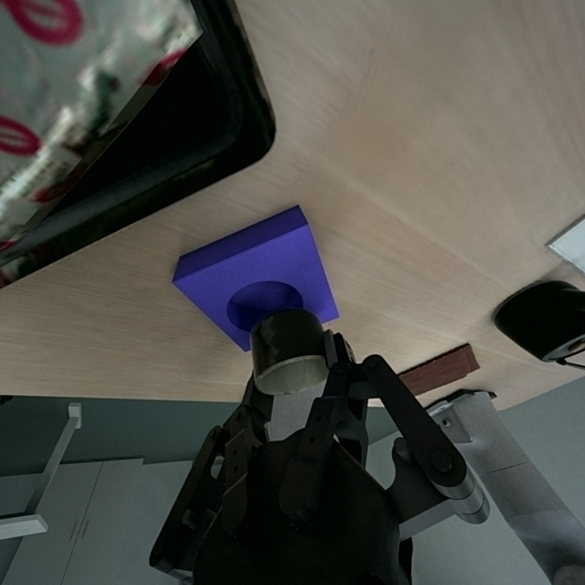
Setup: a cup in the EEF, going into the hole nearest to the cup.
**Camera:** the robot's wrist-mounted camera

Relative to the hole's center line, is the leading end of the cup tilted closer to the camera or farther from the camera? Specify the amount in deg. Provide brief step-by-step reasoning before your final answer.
If it were straight, the cup would be seen about 53° from end-on
It's seen about 56° from end-on
Its back end leans 56 - 53 = 3° farther from the camera, so its leading end points closer to the camera
Final answer: 3 degrees closer

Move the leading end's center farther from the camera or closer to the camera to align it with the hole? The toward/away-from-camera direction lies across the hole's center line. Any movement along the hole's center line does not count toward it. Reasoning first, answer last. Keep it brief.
Leading end at (284, 326), hole at (266, 309)
Gap along the axis ≈ 9.7 mm
Pushed straight in, it lands at (282, 317)
Its miss has a component of 10.8 px farther from the camera
Scale that way ≈ 0.8 px/mm
Offset = 10.8 / 0.8 = 13.5 mm
Final answer: closer
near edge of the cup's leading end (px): (282, 306)
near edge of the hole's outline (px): (260, 281)
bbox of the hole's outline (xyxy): [226, 280, 303, 333]
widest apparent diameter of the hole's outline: 78 px
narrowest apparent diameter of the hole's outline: 52 px
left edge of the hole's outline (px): (227, 316)
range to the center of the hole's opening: 18.3 cm
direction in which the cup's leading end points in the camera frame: [-0.21, -0.71, 0.67]
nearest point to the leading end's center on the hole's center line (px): (267, 319)
